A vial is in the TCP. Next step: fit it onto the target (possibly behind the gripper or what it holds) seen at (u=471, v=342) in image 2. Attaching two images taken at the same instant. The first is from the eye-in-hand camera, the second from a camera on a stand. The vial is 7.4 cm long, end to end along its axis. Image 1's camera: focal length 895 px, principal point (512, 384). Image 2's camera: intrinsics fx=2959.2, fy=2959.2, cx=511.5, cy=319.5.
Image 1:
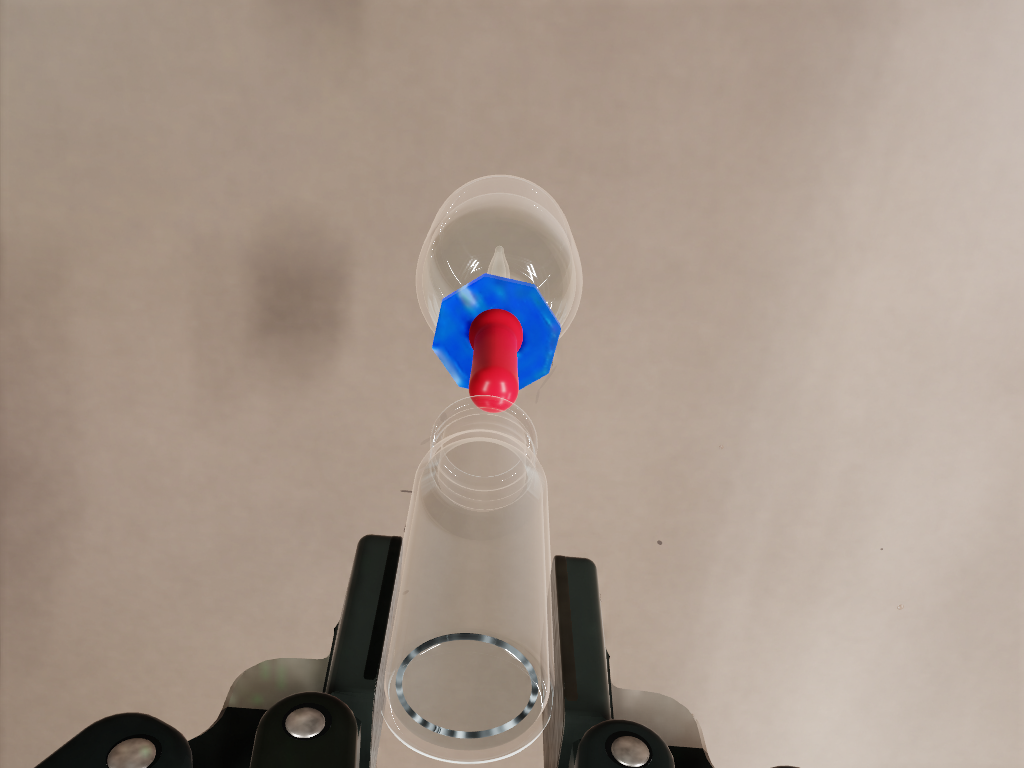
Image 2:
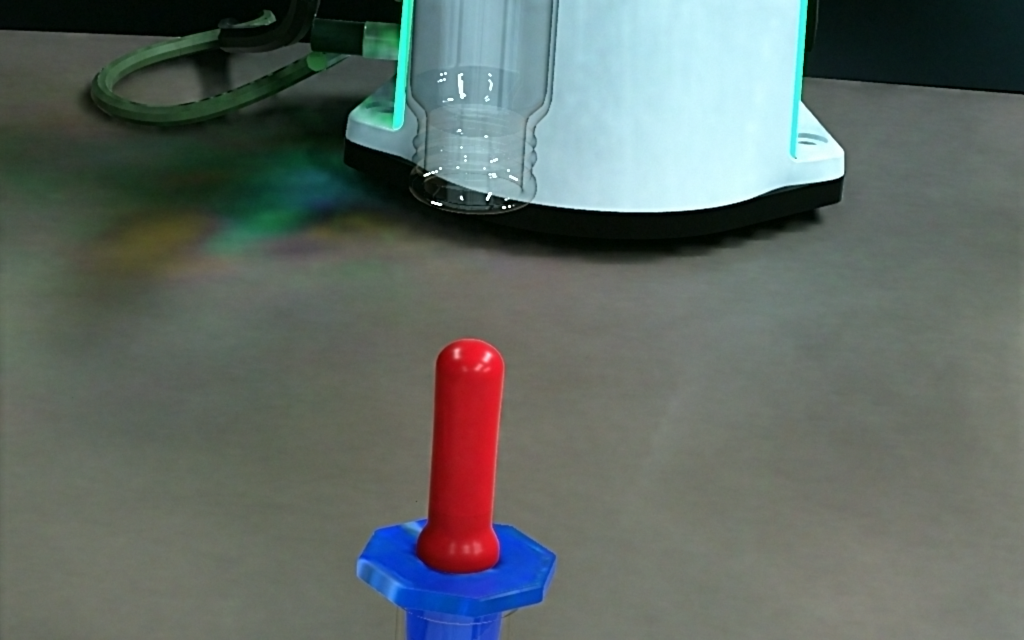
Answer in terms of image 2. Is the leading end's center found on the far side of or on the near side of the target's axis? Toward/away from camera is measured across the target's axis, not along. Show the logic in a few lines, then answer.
Image 2: leading end at (472, 192), target at (471, 342)
Image 1: leading end at (484, 439), target at (493, 397)
Let g be the gap along the axis, d the offset away from image 2's camera, and s the offset to the right in image 2
s ≈ -1.6 mm
In image 2 it looks 27.2 mm out along the axis: 0.94 g + 0.35 d = 27.2
In image 1 it looks 9.4 mm out along the axis: 0.43 g - 0.9 d + 0.01 s = 9.4
Solving: g = 27.9 mm, d = 2.9 mm
Final answer: Far side
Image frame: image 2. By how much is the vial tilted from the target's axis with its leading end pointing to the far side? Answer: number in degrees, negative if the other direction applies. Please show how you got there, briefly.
Leading end at (472, 192)
30 mm back along its center line: (481, 35)
If it were straight, that would be at (482, 32)
The difference has a component of 2.5 px to the near side
At about 1.39 px/mm, that's 2.5 / 1.39 = 1.8 mm
Its rear end leans asin(1.8 / 30) = 3° that way, so its leading end points to the far side
Final answer: 3
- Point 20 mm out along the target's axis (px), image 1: (491, 435)
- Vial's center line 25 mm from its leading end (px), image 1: (479, 507)
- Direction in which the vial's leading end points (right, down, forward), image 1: [0.01, -0.47, 0.88]
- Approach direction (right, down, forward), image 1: [0.00, -0.42, 0.91]
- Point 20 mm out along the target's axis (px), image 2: (478, 239)
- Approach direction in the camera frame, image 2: [-0.07, 0.94, 0.34]
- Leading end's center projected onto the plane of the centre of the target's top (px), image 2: (462, 336)
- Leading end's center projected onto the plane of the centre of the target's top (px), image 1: (487, 386)
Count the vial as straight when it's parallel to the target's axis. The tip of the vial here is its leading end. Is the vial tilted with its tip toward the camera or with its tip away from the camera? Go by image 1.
It's tilted 3° with its tip toward the camera.
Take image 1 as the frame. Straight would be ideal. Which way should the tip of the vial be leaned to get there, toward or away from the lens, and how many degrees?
Away from the lens, 3°
